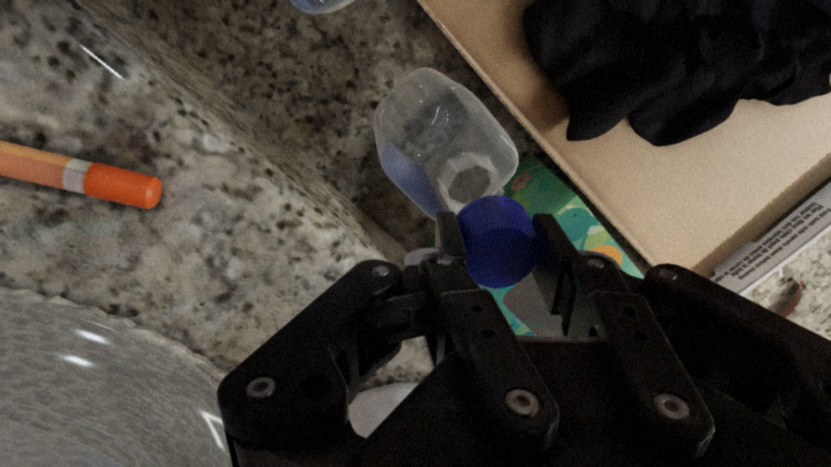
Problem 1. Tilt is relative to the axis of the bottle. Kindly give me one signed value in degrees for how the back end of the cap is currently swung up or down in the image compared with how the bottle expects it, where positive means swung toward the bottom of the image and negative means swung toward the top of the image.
+3°
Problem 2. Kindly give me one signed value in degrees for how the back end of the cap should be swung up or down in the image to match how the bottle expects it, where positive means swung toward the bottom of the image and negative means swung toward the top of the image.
-3°
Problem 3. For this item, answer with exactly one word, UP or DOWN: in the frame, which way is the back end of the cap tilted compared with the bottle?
DOWN
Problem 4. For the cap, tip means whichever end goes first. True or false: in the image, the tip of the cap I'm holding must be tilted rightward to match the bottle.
False
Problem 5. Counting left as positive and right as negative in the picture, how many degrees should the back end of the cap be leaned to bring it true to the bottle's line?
-6°
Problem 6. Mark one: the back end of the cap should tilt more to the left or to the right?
right
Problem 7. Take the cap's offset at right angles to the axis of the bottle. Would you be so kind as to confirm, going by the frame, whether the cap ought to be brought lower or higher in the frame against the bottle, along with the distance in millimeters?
Higher, 10.4 mm
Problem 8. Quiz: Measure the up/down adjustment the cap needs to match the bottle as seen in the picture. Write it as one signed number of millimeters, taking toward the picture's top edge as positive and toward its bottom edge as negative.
+10.4 mm
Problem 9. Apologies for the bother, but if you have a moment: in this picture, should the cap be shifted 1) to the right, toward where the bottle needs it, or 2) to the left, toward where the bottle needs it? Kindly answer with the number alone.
2
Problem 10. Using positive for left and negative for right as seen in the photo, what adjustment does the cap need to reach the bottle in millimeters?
+2.6 mm
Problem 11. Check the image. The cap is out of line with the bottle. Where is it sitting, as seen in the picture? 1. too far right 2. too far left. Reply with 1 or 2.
1
